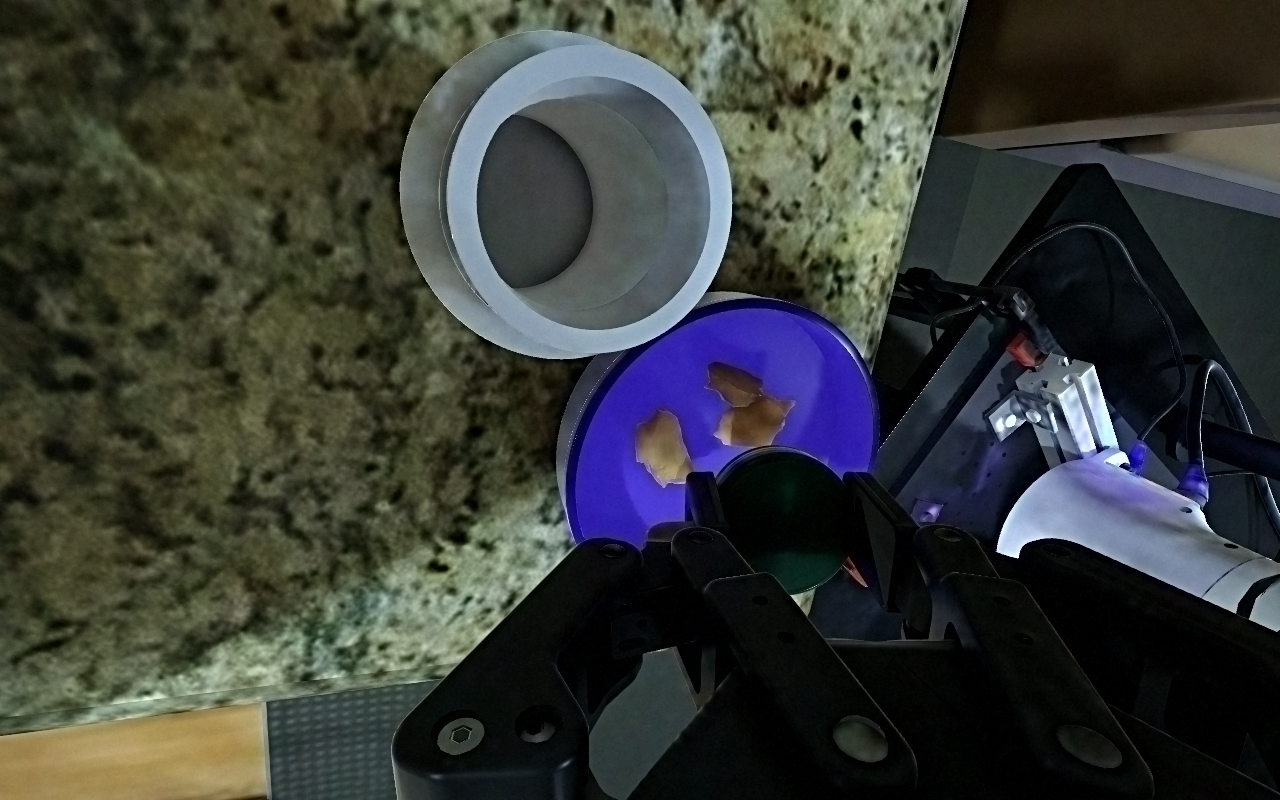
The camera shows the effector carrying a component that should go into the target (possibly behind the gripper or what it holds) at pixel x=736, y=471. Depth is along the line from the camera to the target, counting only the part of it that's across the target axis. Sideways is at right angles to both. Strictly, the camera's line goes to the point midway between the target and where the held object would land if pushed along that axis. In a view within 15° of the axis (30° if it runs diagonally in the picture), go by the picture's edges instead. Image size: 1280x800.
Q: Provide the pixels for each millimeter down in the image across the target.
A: 3.0
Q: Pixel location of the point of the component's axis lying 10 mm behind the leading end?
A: (780, 521)
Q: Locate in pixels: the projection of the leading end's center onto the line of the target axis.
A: (778, 510)
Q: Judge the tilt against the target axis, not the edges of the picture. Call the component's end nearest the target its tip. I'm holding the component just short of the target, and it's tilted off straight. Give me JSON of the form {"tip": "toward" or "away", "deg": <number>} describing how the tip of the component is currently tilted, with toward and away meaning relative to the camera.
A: {"tip": "away", "deg": 24}
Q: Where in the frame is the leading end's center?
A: (773, 512)
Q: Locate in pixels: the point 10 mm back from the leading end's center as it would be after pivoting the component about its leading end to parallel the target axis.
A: (792, 529)
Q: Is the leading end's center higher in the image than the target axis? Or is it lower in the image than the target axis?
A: lower
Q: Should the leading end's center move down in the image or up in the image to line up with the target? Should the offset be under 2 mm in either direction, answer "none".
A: none
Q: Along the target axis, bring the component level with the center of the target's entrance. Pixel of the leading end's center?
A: (731, 473)
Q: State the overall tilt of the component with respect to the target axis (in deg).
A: 24 degrees
